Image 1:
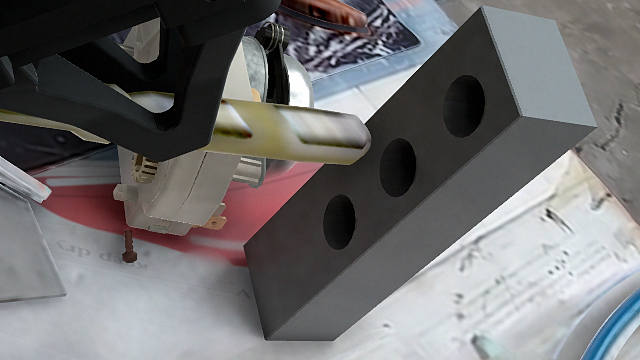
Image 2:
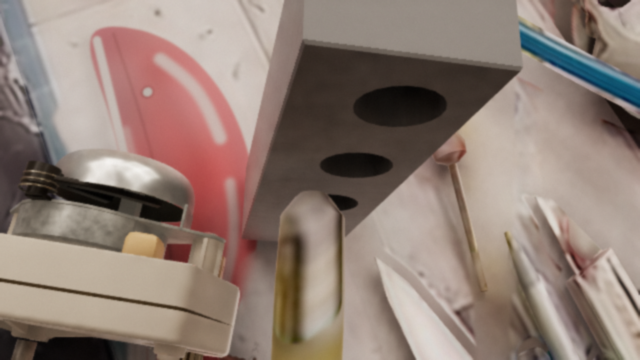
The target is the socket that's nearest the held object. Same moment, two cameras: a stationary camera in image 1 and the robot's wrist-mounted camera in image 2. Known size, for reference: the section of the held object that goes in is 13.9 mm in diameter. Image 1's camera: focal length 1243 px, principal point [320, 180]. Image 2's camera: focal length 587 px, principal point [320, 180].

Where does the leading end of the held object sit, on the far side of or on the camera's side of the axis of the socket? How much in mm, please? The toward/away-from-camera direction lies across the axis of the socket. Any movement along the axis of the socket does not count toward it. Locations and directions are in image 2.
far side, 0.1 mm
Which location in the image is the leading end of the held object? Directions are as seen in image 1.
[365, 141]
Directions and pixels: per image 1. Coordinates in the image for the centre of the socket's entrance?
[397, 167]
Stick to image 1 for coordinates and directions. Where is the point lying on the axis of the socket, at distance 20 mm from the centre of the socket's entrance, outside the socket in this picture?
[336, 161]
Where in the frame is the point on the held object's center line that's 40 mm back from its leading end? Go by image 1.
[236, 127]
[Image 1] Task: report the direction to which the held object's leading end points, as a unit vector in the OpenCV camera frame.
[0.84, 0.07, 0.54]
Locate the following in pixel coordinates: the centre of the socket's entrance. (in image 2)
[356, 165]
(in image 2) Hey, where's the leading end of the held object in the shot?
[313, 194]
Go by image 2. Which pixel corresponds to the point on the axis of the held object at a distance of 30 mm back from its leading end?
[307, 336]
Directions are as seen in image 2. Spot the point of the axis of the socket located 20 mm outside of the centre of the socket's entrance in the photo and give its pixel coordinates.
[355, 255]
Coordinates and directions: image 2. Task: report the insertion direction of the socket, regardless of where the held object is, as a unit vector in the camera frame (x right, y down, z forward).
[0.02, -0.95, 0.32]
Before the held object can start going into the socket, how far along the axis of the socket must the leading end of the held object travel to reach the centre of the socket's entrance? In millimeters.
6.7 mm
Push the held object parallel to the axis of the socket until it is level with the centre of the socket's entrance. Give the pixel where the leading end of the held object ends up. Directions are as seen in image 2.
[314, 165]
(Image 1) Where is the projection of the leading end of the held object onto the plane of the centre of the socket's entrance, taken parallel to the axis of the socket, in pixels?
[384, 143]
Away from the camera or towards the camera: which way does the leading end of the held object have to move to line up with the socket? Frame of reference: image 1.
towards
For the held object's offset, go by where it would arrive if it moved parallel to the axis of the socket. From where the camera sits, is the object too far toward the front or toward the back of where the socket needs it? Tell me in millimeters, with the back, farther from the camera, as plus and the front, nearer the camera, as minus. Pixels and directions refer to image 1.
+6.9 mm
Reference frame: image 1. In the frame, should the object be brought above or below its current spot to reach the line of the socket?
Below
